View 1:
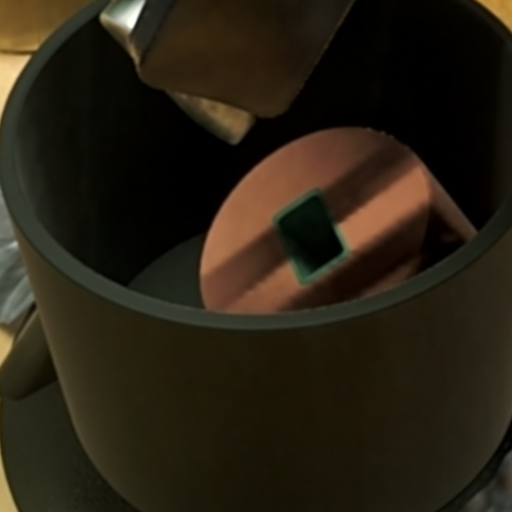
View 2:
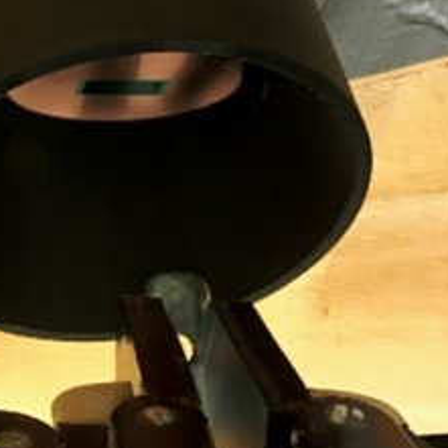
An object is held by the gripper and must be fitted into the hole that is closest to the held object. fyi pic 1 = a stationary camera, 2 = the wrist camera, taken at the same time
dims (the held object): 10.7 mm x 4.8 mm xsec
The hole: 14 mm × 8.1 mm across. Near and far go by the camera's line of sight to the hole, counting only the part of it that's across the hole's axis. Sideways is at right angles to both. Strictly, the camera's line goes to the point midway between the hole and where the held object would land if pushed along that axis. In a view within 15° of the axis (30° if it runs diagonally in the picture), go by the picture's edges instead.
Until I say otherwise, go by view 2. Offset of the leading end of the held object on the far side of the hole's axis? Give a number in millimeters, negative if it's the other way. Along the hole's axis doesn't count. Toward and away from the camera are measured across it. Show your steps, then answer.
View 2: leading end at [176, 273], hole at [121, 87]
View 1: leading end at [232, 126], hole at [309, 235]
Let g be the gap along the axis, d the offset away from view 2's camera, and s the offset to the right in view 2
s ≈ 8.3 mm
In view 2 it looks 31.5 mm out along the axis: 0.95 g + 0.31 d - 0.01 s = 31.5
In view 1 it looks 2.7 mm across the axis (right is positive): -1.0 d - 0.05 s = 2.7
Solving: g = 34.3 mm, d = -3.1 mm
Final answer: -3.1

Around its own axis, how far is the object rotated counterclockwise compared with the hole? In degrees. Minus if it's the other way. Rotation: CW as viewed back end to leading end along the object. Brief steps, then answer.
Across its leading end, its midline runs from [149, 275] to [203, 272]
Matched to the hole, that would run from [149, 273] to [202, 274]
So it's rolled about 25° counterclockwise
Final answer: +25

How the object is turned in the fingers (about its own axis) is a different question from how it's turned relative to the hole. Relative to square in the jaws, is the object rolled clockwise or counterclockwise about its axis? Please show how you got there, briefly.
Across its leading end, its midline runs from [149, 275] to [203, 272]
Square in the fingers, that would run from [149, 273] to [203, 274]
So it's rolled about 24° counterclockwise
Final answer: counterclockwise
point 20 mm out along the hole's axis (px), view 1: [244, 167]
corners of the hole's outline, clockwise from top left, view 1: [276, 220], [316, 192], [345, 251], [302, 280]
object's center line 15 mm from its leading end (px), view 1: [171, 60]
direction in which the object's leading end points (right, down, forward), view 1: [0.50, 0.58, 0.64]
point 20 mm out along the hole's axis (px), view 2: [124, 196]
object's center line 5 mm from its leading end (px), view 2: [176, 303]
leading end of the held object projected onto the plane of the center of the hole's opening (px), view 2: [169, 79]
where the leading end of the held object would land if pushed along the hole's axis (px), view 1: [350, 251]

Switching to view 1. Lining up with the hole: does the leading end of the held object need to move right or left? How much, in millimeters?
2.8 mm left

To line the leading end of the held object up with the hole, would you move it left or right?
left
